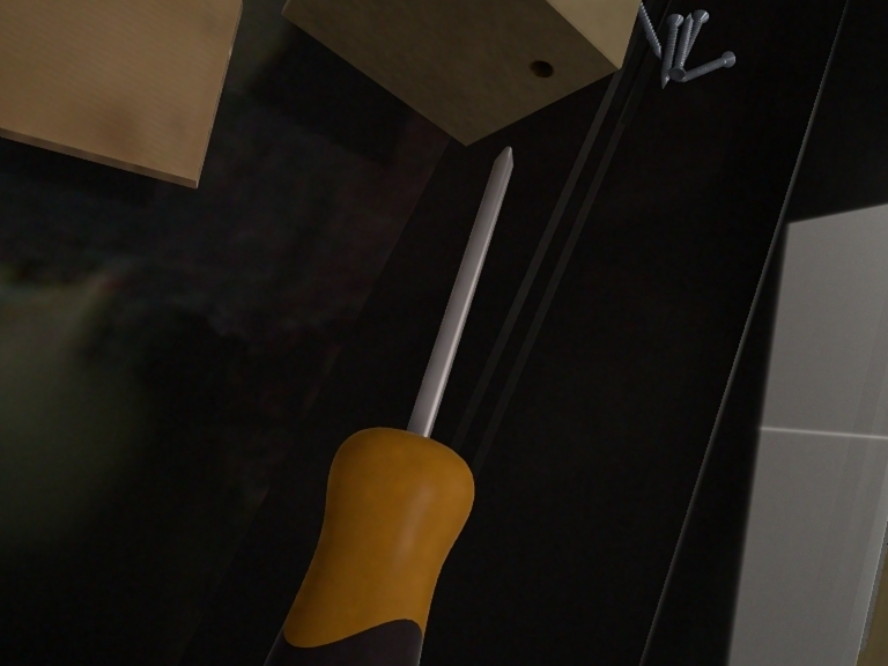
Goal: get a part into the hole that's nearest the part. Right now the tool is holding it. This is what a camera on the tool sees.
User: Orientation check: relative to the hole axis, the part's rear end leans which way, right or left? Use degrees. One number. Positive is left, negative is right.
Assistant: -1
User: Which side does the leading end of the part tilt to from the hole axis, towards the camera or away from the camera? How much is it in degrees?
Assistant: away, 13°
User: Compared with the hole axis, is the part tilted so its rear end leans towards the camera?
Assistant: yes
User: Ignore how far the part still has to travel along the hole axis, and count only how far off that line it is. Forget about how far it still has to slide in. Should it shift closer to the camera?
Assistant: Yes
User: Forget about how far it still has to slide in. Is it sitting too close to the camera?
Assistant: No
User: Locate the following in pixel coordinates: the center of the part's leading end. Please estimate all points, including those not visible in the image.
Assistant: (508, 148)
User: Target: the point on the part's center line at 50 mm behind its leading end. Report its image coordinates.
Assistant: (459, 302)
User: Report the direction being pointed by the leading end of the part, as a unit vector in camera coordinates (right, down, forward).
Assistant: [0.28, -0.84, 0.46]
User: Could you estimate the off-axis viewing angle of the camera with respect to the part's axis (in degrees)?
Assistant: 45°
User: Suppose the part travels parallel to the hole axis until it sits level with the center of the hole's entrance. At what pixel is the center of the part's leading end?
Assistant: (532, 77)
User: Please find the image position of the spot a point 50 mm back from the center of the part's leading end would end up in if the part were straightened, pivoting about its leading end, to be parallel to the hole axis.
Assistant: (450, 319)
